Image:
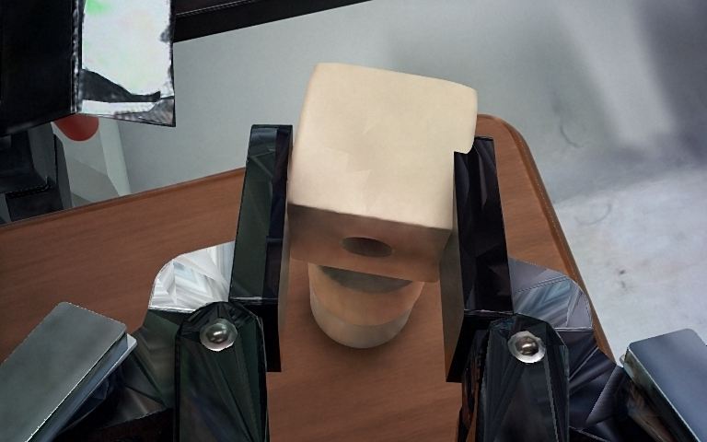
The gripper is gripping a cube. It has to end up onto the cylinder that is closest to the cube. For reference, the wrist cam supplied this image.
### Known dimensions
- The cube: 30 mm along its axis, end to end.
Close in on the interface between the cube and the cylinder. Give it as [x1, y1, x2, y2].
[230, 110, 500, 380]
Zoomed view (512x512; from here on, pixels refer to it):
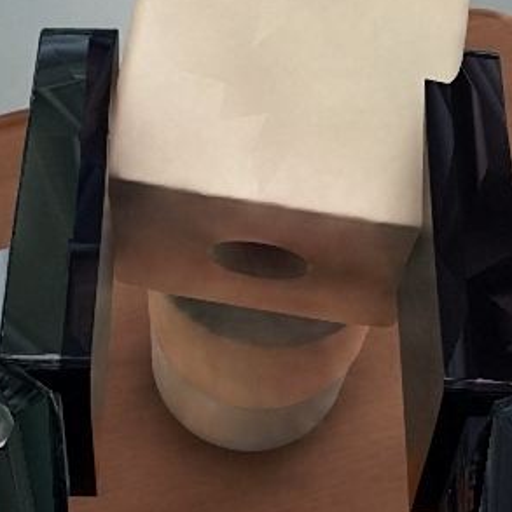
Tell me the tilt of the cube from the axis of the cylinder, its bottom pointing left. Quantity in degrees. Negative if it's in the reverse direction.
0
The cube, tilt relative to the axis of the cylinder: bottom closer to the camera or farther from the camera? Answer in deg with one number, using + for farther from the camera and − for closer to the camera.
1
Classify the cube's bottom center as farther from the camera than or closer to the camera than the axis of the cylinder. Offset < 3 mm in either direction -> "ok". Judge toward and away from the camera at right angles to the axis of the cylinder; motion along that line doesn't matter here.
ok
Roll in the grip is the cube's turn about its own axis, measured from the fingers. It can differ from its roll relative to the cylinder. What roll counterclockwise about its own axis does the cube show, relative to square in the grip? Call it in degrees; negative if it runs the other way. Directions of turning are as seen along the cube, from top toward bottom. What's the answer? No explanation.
-8
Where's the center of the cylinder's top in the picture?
(270, 222)
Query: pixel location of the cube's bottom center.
(274, 187)
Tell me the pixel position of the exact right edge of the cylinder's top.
(400, 239)
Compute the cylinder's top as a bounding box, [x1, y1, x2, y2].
[141, 107, 398, 346]
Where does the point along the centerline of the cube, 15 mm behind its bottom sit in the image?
(283, 129)
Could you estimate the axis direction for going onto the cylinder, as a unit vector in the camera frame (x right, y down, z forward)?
[-0.03, 0.38, 0.93]
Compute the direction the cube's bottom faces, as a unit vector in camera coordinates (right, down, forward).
[-0.03, 0.36, 0.93]
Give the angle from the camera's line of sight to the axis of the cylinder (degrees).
22
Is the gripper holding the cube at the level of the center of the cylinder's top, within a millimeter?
no
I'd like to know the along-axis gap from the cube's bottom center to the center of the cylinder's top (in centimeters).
1.07
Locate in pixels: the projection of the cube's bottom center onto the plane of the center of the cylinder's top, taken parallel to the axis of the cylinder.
(269, 224)
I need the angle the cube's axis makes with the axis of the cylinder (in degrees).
1
